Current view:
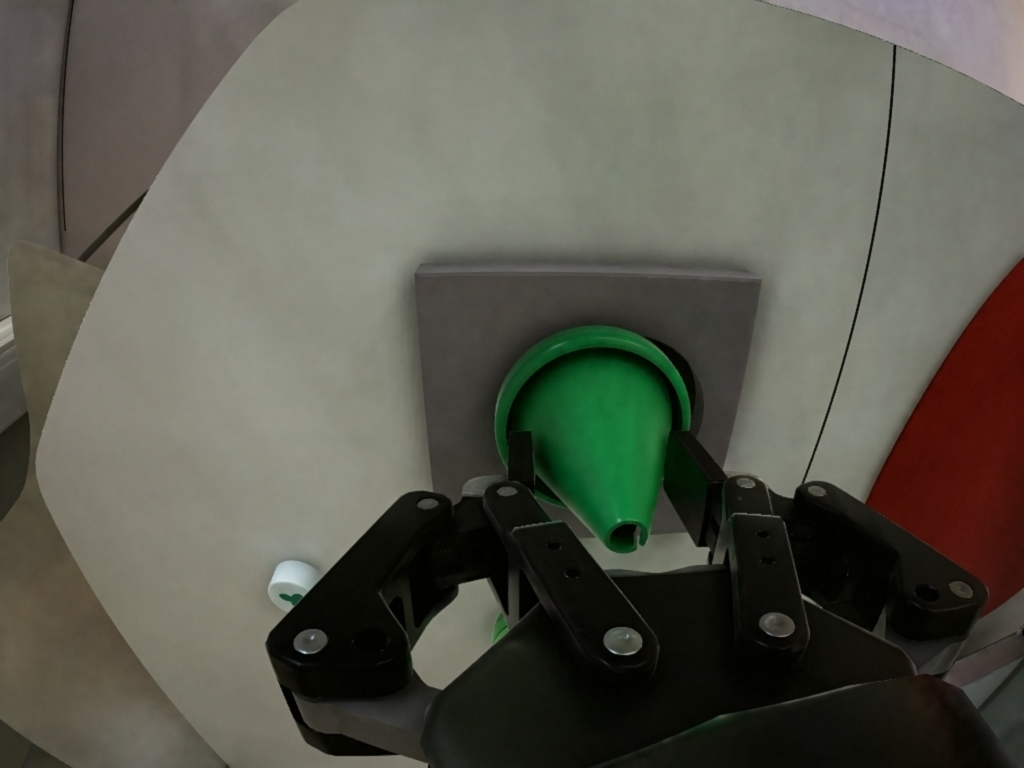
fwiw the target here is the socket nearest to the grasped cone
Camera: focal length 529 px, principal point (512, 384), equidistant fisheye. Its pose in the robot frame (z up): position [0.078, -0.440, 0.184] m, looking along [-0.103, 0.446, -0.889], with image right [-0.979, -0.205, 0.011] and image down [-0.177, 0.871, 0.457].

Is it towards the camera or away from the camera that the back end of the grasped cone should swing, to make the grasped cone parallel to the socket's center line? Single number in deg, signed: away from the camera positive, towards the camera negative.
4

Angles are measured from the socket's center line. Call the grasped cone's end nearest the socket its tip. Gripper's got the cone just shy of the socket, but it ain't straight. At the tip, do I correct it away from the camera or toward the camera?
Toward

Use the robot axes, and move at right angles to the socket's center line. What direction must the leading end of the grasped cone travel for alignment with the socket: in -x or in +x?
-x

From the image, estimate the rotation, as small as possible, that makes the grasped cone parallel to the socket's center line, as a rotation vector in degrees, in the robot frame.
[-4, -2, 0]

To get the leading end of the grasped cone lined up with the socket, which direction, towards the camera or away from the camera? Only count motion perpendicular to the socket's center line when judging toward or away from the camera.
Away

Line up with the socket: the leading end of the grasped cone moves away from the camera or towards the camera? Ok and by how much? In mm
8.9 mm away

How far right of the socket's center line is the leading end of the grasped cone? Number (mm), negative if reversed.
-8.2

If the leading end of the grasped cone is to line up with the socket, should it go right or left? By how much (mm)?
8.2 mm right

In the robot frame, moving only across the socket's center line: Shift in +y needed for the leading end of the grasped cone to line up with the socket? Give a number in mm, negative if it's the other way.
3.3
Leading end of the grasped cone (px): (591, 417)
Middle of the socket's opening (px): (615, 421)
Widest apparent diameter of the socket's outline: 184 px
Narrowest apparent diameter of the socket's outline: 155 px
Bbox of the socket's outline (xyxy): [522, 334, 703, 493]
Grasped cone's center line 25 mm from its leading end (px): (602, 452)
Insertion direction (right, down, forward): [-0.01, -0.46, 0.89]
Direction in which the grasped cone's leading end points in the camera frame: [0.00, -0.39, 0.92]
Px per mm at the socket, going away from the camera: 2.2
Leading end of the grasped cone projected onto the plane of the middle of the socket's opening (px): (589, 408)
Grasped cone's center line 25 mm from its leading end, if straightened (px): (602, 457)
